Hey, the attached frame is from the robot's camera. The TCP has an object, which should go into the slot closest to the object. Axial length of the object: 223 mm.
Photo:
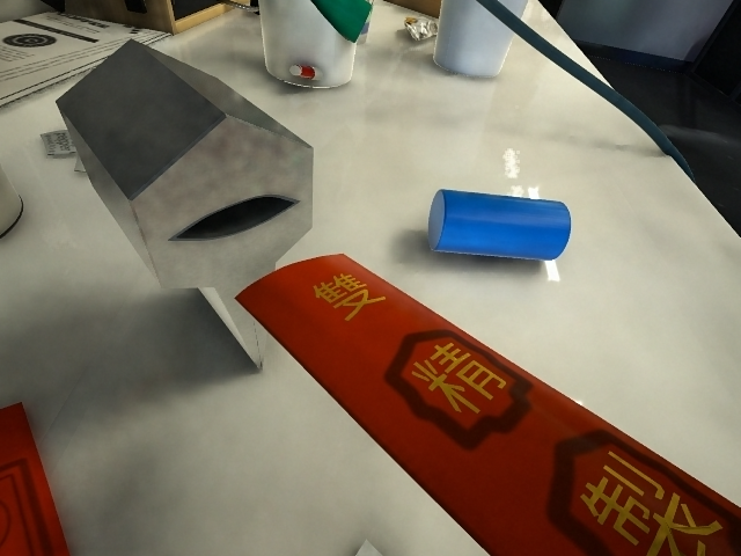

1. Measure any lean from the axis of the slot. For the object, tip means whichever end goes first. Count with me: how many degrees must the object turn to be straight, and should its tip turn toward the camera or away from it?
9 degrees, toward the camera.

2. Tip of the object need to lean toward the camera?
Yes

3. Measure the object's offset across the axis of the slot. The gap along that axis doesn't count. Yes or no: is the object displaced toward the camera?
No

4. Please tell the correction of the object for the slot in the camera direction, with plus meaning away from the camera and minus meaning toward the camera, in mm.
-3.8 mm
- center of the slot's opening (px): (240, 217)
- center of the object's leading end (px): (291, 272)
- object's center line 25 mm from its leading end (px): (369, 333)
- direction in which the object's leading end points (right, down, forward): [-0.67, -0.45, 0.59]
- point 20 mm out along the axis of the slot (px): (289, 267)
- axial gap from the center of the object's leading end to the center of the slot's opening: 18.5 mm
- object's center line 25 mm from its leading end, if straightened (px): (367, 349)
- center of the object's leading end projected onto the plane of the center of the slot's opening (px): (248, 227)
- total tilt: 10°
